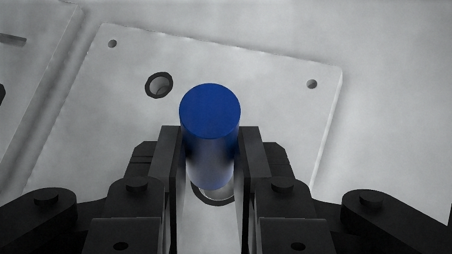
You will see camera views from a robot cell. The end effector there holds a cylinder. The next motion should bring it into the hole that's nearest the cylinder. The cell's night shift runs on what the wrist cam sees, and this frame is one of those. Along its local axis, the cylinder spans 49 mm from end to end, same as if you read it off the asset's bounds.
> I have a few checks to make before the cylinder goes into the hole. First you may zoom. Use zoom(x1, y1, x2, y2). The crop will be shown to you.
zoom(90, 70, 270, 250)
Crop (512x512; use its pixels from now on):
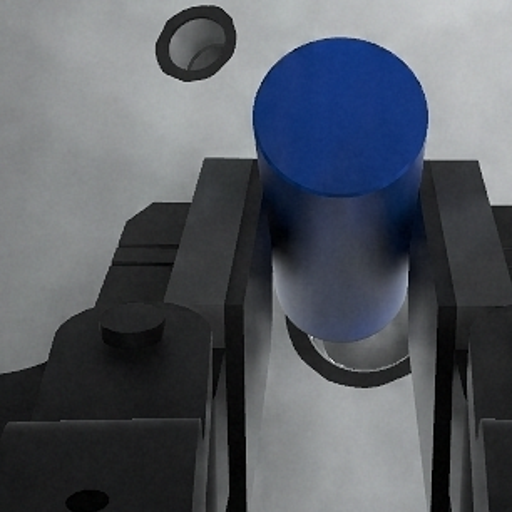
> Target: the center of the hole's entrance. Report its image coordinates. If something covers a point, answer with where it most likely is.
(368, 307)
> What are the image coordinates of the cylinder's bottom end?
(341, 279)
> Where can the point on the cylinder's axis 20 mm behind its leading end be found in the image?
(341, 223)
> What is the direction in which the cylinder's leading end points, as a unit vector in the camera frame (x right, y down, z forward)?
[-0.03, 0.38, 0.93]
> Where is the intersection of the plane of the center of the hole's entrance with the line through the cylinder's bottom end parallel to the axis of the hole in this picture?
(372, 321)
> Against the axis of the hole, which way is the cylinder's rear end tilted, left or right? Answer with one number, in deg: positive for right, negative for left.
13
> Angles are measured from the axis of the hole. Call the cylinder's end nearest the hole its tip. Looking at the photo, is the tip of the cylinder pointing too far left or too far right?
It's pointing too far left.
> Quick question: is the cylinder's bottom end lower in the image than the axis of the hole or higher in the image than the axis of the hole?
lower
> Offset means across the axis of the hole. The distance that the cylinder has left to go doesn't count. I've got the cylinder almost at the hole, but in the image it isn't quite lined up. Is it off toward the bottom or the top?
bottom
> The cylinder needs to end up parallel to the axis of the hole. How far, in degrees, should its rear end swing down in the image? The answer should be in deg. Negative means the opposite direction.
-1
